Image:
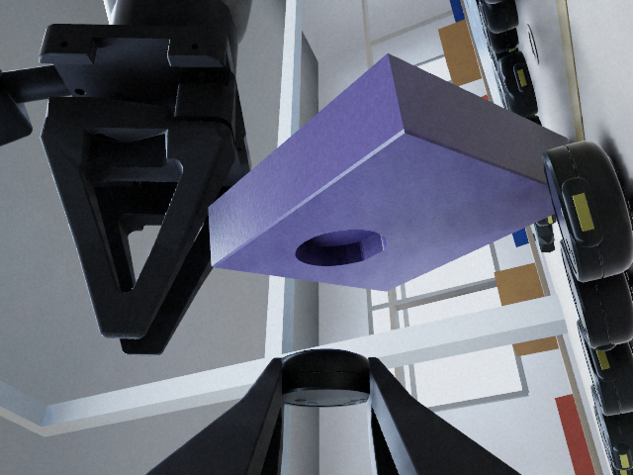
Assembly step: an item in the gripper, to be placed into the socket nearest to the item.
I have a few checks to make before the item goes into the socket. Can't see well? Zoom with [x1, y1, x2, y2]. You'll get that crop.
[210, 190, 470, 450]
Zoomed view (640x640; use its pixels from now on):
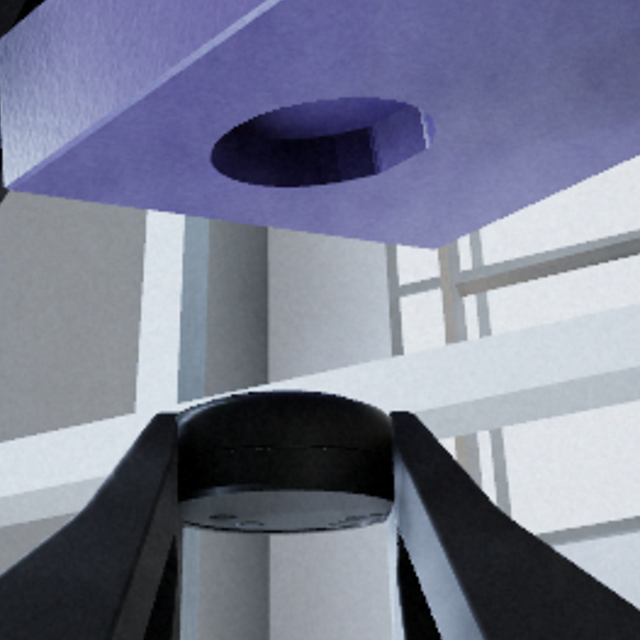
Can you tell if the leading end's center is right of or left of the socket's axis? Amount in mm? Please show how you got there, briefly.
Leading end at (279, 408), socket at (324, 145)
Gap along the axis ≈ 36.2 mm
Pushed straight in, it lands at (245, 135)
Its miss has a component of 77.3 px left
Scale that way ≈ 7.49 px/mm
Offset = 77.3 / 7.49 = 10.3 mm
Answer: Left, 10.3 mm
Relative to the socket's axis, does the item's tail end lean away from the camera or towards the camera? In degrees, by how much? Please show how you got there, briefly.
Leading end at (279, 408)
10 mm back along its center line: (281, 491)
If it were straight, that would be at (290, 491)
The difference has a component of 0.5 px towards the camera
At about 1.38 px/mm, that's 0.5 / 1.38 = 0.4 mm
Its tail end leans asin(0.4 / 10) = 2° that way, so its leading end points away from the camera
Answer: Towards, 2°
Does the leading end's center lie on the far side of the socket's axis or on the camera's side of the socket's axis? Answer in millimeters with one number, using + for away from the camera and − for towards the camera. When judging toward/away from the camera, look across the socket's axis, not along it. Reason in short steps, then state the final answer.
Leading end at (279, 408), socket at (324, 145)
Gap along the axis ≈ 36.2 mm
Pushed straight in, it lands at (245, 135)
Its miss has a component of 20.8 px towards the camera
Scale that way ≈ 2.82 px/mm
Offset = 20.8 / 2.82 = 7.4 mm
Answer: -7.4
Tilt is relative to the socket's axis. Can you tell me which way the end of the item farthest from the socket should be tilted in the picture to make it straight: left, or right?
Right
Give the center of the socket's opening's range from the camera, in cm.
20.2 cm
